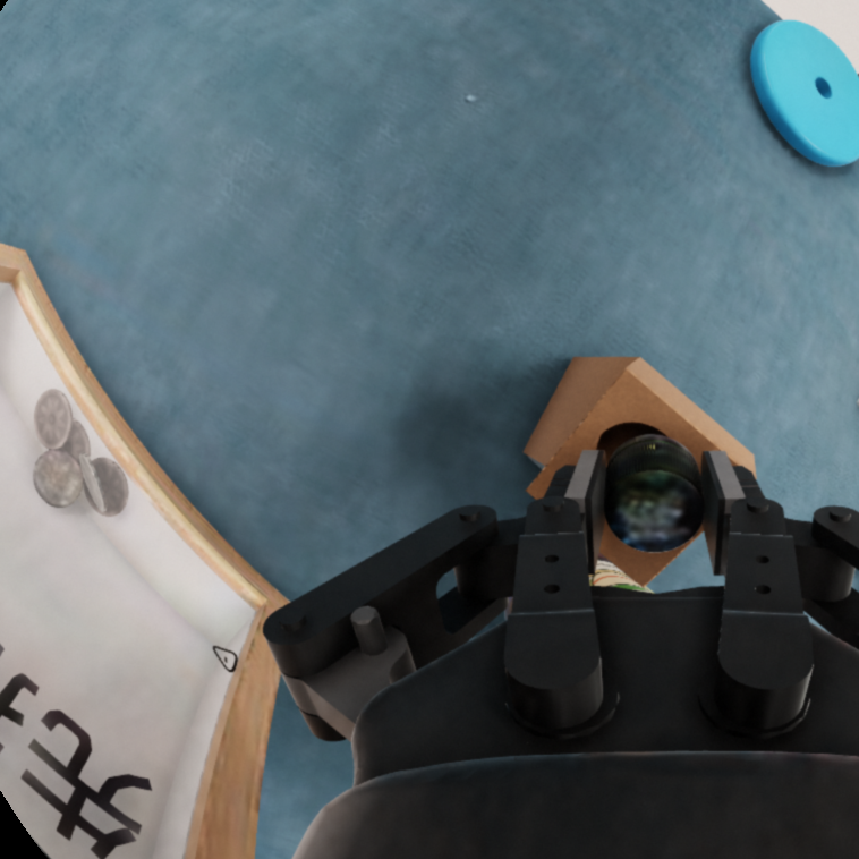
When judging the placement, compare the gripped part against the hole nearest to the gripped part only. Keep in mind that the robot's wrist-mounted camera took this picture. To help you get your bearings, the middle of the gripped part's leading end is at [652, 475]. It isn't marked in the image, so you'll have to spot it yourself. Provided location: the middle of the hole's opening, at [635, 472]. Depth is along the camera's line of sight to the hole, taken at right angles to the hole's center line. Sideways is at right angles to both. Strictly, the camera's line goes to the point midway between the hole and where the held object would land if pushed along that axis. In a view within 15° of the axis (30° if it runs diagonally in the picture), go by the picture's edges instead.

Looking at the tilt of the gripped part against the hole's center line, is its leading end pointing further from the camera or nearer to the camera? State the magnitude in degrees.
7.2° nearer
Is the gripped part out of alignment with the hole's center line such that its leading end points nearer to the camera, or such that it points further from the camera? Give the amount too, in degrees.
7.2° nearer
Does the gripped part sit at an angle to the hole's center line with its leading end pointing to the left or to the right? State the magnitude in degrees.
14.4° left
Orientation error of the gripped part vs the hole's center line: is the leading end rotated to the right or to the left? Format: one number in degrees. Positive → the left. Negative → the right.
14.4
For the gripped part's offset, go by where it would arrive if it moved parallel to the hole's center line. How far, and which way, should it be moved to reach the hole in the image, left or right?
5.5 mm left
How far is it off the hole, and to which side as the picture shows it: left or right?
5.5 mm to the right
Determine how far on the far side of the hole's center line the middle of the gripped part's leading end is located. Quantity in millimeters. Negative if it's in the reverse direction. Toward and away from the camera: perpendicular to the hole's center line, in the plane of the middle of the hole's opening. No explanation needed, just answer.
-4.6
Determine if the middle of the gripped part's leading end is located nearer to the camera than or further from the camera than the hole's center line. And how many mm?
4.6 mm nearer
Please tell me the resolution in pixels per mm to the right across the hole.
3.0
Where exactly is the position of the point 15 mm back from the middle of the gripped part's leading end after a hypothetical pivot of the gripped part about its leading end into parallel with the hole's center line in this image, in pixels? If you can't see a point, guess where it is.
[644, 493]
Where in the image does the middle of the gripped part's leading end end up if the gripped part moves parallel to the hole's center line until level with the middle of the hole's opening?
[655, 468]
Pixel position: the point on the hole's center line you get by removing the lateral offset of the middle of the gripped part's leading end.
[631, 479]
